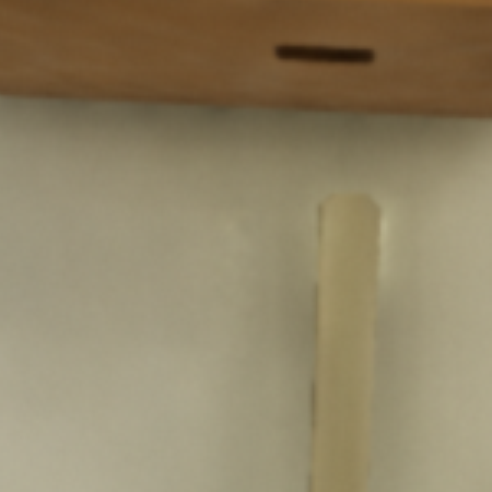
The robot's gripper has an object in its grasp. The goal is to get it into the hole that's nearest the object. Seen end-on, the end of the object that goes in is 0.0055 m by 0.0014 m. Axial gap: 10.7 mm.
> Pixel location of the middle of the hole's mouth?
(325, 54)
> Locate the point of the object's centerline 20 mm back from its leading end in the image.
(339, 425)
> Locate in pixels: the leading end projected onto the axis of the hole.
(320, 192)
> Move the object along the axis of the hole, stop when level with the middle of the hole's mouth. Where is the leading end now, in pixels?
(357, 56)
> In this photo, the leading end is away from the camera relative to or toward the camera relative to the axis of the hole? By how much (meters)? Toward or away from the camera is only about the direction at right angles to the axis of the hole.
Away, 0.0001 m
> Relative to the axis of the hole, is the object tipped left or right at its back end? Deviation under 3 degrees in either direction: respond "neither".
neither
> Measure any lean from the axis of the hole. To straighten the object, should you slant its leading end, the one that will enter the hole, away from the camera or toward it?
toward
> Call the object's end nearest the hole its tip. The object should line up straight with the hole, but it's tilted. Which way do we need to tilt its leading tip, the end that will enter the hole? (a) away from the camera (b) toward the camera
b
